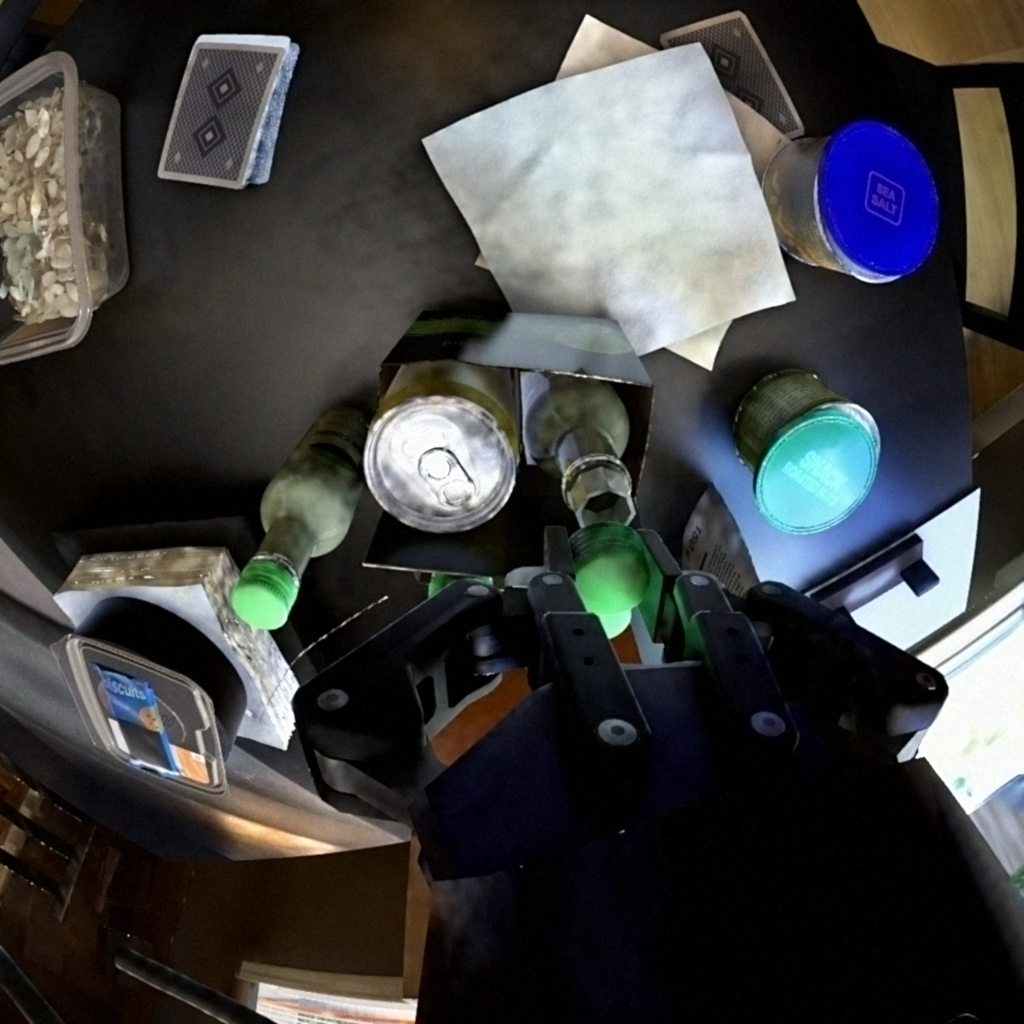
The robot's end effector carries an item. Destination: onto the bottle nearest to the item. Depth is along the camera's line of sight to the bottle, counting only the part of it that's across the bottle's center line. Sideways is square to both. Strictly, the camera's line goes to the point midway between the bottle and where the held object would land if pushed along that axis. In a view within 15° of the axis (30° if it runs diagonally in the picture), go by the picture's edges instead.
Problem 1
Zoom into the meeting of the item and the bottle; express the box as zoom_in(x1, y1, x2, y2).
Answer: zoom_in(500, 480, 680, 660)
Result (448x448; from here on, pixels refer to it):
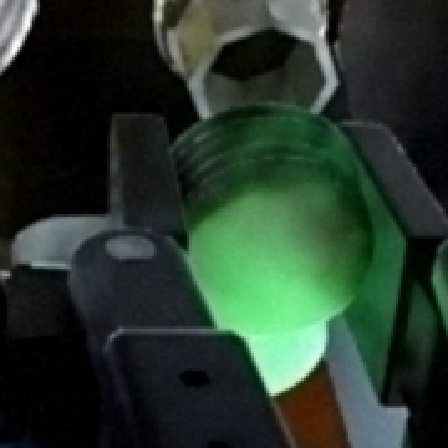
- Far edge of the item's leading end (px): (278, 249)
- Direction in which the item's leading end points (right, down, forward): [0.02, -0.55, 0.84]
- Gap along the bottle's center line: 13.7 mm
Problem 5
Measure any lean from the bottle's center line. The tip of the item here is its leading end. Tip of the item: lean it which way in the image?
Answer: Left
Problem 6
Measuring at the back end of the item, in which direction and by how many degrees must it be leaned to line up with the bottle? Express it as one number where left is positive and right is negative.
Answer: -3°
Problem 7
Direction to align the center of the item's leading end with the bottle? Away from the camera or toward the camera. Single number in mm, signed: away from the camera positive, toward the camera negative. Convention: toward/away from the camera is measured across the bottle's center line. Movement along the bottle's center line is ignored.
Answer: -3.9
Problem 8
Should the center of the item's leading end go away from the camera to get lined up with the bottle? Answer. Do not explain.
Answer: No
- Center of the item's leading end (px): (255, 178)
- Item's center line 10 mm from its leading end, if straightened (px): (270, 228)
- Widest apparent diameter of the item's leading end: 198 px
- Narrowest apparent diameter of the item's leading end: 155 px
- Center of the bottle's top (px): (263, 85)
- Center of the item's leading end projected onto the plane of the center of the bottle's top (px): (237, 117)
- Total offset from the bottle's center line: 6.1 mm
